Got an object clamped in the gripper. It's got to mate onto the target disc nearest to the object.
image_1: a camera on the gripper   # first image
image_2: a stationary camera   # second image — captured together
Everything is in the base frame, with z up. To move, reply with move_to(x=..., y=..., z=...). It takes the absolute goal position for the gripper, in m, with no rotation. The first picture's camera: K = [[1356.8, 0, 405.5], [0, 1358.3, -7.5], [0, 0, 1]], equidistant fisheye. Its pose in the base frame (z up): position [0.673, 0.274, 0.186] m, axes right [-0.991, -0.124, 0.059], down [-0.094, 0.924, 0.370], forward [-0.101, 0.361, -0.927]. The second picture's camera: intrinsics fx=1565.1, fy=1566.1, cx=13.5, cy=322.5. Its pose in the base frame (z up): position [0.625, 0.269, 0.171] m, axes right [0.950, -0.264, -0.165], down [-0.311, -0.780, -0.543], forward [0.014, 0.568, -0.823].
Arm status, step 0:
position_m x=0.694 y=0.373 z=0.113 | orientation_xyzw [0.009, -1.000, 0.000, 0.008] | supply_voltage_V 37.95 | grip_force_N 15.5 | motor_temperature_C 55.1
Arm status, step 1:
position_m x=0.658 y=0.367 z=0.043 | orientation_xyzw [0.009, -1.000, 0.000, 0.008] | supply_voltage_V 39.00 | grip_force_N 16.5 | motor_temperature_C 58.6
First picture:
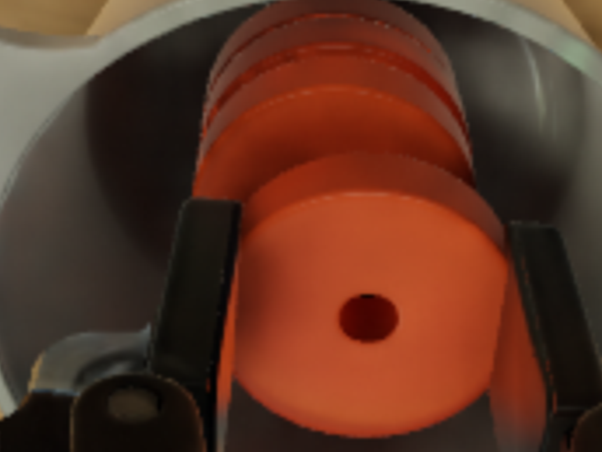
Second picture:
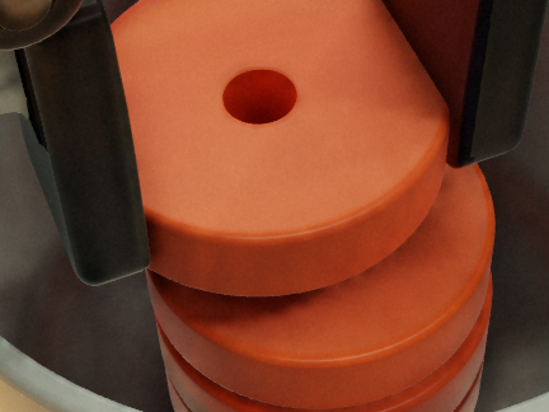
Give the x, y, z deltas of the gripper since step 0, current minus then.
x=-0.036 y=-0.006 z=-0.070
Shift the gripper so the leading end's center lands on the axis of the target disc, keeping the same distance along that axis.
move_to(x=0.662, y=0.363, z=0.043)
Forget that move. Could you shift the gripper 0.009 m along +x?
move_to(x=0.667, y=0.367, z=0.043)
